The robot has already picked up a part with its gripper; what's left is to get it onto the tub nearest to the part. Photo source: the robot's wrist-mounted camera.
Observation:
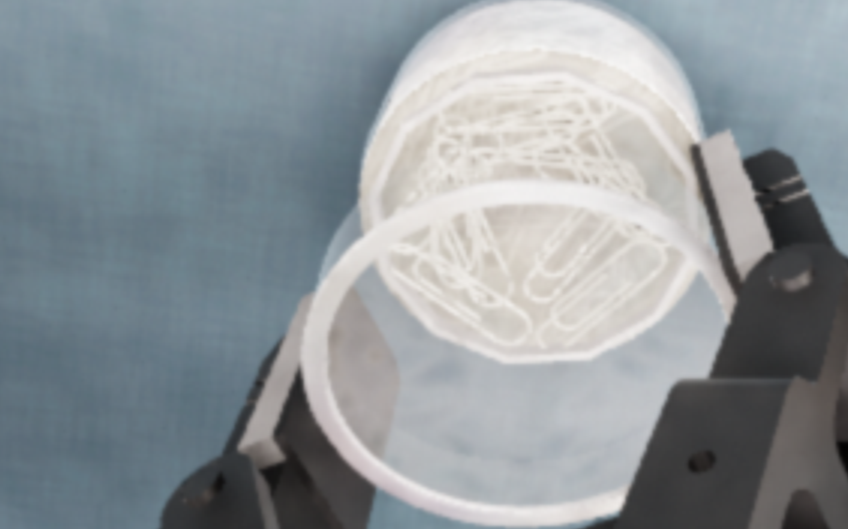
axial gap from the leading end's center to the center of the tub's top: 18 mm
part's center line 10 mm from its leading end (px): [529, 361]
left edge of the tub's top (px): [367, 212]

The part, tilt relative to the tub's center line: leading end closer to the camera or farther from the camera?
closer

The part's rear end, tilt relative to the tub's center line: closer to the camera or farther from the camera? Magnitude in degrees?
farther, 6°

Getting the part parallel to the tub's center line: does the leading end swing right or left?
right

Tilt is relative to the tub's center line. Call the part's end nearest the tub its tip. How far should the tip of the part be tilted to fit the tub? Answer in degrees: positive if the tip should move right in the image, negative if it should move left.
+4°
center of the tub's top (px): [534, 226]
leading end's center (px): [528, 311]

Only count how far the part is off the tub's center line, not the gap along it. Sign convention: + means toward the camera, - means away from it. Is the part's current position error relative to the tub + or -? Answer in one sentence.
The error is -.

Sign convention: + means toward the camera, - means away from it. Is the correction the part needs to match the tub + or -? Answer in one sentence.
The correction is +.
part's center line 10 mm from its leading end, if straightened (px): [525, 355]
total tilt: 7°
